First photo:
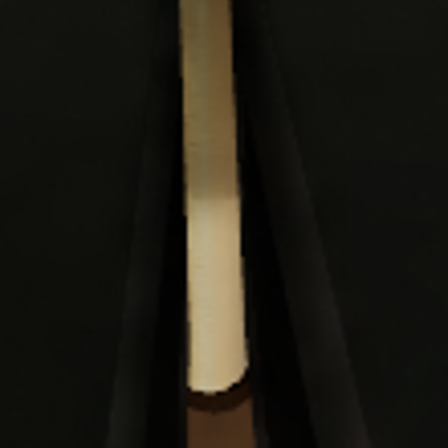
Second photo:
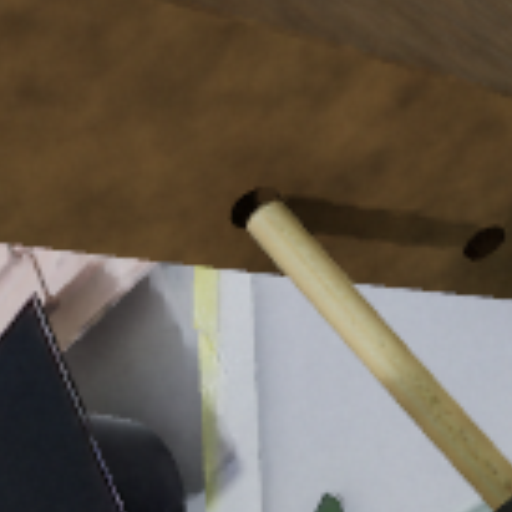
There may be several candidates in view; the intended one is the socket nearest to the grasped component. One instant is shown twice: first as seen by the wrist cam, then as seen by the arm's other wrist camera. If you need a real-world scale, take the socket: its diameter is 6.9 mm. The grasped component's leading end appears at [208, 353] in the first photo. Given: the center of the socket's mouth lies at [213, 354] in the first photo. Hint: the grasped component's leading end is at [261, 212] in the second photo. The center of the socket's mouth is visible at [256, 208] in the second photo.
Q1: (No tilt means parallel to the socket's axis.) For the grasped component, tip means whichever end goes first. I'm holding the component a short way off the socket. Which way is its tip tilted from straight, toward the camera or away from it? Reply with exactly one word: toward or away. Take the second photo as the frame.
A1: toward

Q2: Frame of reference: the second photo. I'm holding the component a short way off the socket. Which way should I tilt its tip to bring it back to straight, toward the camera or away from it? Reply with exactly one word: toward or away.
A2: away

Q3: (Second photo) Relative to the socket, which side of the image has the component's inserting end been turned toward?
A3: Left

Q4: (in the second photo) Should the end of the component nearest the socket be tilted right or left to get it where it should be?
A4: right
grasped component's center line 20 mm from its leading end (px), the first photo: [205, 209]
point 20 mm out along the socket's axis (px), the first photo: [210, 365]
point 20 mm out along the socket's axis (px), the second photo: [326, 327]
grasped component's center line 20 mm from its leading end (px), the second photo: [367, 335]
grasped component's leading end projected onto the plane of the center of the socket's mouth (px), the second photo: [258, 207]
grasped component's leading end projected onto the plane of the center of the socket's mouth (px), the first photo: [209, 352]
